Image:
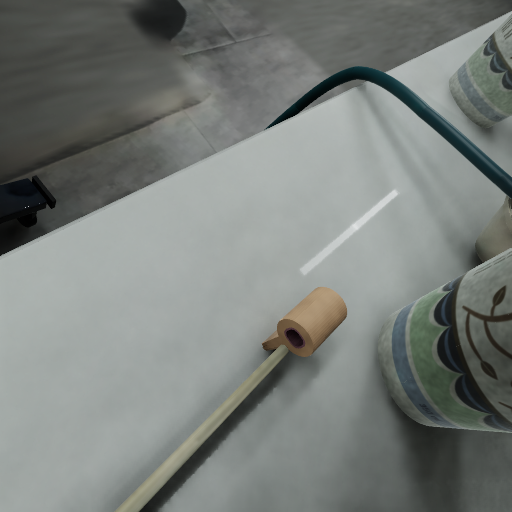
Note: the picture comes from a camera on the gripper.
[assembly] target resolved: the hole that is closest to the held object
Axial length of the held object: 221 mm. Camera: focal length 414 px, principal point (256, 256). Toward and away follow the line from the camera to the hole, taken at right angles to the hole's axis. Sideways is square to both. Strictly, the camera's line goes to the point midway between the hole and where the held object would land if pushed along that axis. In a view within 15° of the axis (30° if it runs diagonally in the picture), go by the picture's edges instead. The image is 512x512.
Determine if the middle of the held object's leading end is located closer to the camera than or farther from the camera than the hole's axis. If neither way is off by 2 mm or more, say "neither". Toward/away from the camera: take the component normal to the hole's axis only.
farther
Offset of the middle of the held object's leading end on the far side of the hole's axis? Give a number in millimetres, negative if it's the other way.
7.1
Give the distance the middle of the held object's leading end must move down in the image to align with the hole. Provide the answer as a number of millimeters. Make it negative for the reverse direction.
-0.2
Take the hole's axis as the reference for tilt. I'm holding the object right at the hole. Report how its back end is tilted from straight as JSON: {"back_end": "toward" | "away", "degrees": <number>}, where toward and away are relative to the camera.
{"back_end": "away", "degrees": 4}
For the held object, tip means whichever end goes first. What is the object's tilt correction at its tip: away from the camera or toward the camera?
The tip needs 4° away from the camera.
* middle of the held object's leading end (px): (285, 347)
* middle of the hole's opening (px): (294, 338)
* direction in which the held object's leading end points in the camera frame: [0.65, -0.51, 0.57]
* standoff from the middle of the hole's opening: 1.3 mm
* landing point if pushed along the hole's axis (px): (287, 345)
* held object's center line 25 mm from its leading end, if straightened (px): (242, 389)
